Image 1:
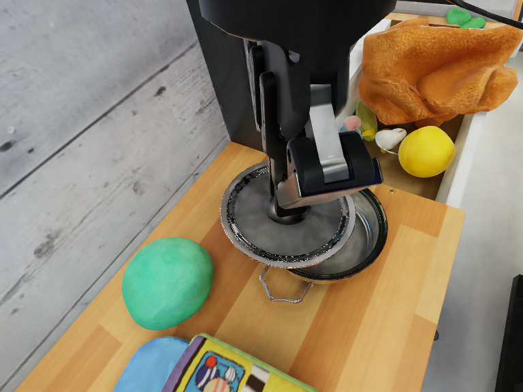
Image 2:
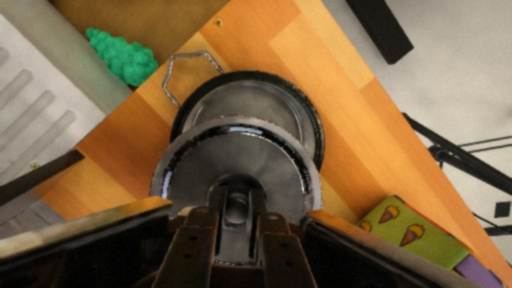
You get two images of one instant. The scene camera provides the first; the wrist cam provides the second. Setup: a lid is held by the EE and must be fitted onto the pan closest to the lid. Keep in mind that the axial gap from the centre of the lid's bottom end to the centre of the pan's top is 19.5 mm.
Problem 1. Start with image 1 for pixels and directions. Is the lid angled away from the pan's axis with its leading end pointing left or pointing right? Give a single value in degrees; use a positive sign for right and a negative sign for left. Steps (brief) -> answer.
Leading end at (286, 208)
10 mm back along its center line: (287, 200)
If it were straight, that would be at (286, 201)
The difference has a component of 1.5 px right
At about 1.36 px/mm, that's 1.5 / 1.36 = 1.1 mm
Its tail end leans asin(1.1 / 10) = 6° that way, so its leading end points left
So: -6
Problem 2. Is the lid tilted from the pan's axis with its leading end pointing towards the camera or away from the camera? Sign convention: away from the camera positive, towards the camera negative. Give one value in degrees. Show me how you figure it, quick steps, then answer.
If it were straight, the lid would be seen about 34° from end-on
It's seen about 36° from end-on
Its tail end leans 36 - 34 = 2° away from the camera, so its leading end points towards the camera
So: -2
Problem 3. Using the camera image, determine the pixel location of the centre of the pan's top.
(321, 219)
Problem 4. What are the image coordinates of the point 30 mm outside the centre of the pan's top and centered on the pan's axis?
(322, 197)
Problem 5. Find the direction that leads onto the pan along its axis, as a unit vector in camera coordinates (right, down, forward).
[0.14, 0.58, 0.80]
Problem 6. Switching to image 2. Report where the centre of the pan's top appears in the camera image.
(248, 150)
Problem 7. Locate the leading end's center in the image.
(237, 199)
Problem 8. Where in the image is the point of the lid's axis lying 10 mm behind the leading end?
(237, 205)
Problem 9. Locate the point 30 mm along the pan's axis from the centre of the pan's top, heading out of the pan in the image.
(251, 165)
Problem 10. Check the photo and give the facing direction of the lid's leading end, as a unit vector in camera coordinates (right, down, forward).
[-0.06, -0.14, 0.99]
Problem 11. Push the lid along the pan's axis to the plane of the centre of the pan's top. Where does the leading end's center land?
(237, 186)
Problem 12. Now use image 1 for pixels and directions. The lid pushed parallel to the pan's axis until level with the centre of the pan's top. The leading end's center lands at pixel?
(288, 221)
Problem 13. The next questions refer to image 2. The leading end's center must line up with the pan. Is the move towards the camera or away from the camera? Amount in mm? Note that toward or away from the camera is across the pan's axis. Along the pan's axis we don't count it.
24.5 mm towards
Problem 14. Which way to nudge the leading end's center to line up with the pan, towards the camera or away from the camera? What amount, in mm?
24.5 mm towards
